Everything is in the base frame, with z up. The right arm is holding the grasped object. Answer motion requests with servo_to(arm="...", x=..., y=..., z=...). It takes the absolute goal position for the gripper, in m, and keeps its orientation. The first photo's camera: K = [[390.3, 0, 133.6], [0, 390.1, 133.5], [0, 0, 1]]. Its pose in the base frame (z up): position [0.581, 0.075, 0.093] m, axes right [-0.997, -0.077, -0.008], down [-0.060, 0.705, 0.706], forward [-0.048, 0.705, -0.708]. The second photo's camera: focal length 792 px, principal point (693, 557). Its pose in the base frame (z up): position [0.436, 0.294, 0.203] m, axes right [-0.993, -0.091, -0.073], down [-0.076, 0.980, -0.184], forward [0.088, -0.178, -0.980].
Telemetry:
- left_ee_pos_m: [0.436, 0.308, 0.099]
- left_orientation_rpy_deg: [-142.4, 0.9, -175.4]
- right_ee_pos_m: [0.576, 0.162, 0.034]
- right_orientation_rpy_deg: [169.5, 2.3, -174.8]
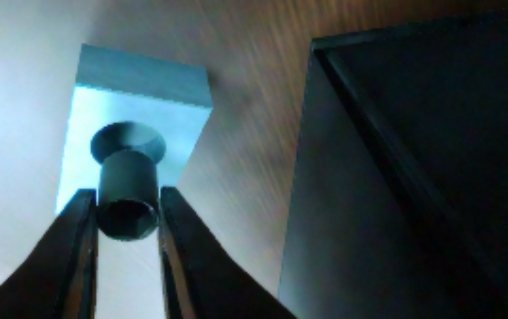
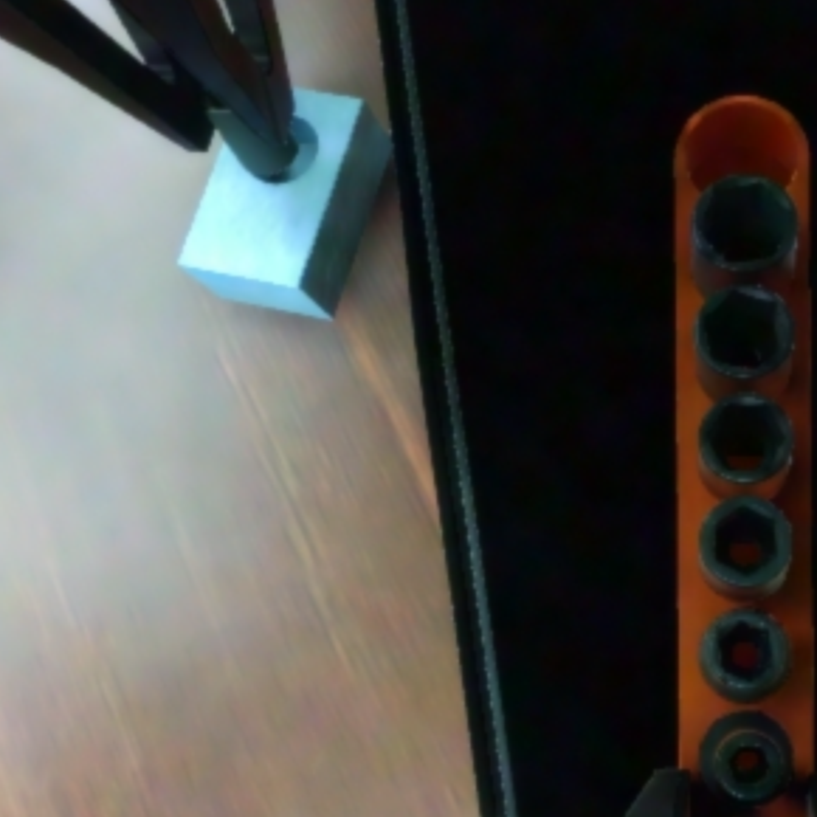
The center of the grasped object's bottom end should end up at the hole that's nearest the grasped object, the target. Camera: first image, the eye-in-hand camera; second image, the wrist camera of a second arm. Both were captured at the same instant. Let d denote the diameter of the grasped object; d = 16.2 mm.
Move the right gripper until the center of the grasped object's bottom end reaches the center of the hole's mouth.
servo_to(arm="right", x=0.577, y=0.157, z=0.030)
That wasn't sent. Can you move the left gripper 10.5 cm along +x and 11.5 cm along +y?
servo_to(arm="left", x=0.541, y=0.423, z=0.099)
